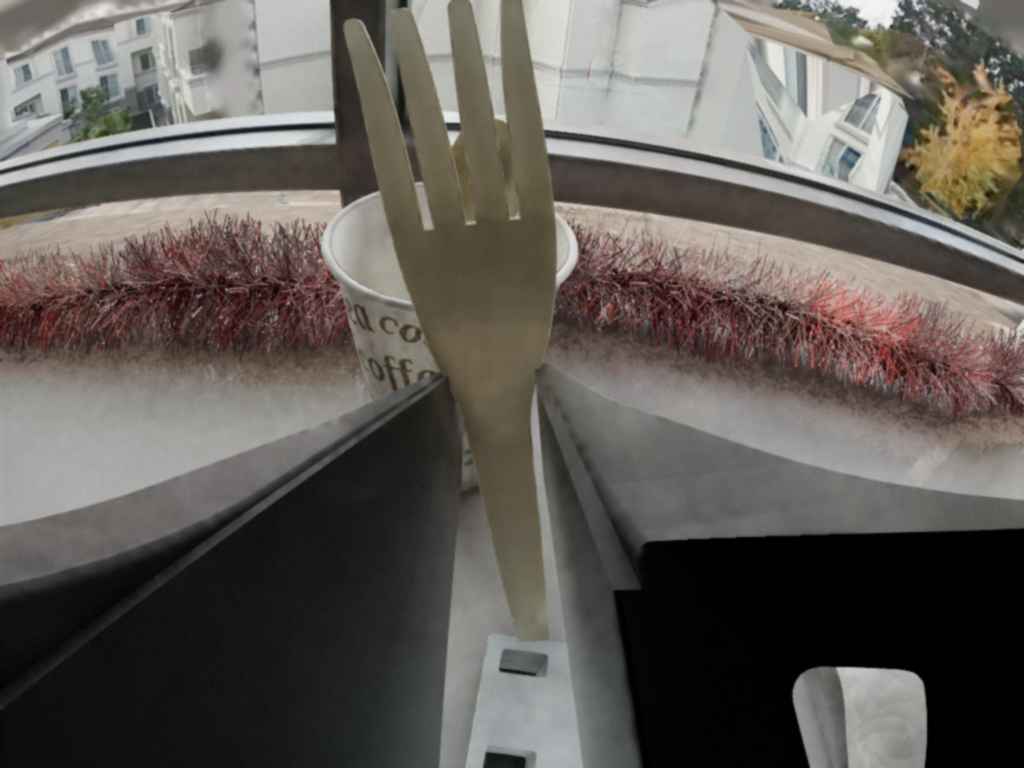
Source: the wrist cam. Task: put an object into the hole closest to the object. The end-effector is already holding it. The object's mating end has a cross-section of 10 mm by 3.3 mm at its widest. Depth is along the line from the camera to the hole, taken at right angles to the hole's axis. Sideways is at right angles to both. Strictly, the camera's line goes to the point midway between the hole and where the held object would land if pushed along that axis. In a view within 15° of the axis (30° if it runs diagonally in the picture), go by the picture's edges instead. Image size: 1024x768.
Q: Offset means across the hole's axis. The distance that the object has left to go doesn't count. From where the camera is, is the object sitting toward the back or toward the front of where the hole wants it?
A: back

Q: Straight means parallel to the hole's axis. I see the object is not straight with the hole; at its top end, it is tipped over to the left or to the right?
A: It is tipped to the left.

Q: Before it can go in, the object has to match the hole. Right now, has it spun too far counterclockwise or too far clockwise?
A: counterclockwise

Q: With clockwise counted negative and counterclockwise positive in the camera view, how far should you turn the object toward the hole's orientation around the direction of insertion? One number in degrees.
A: -8°
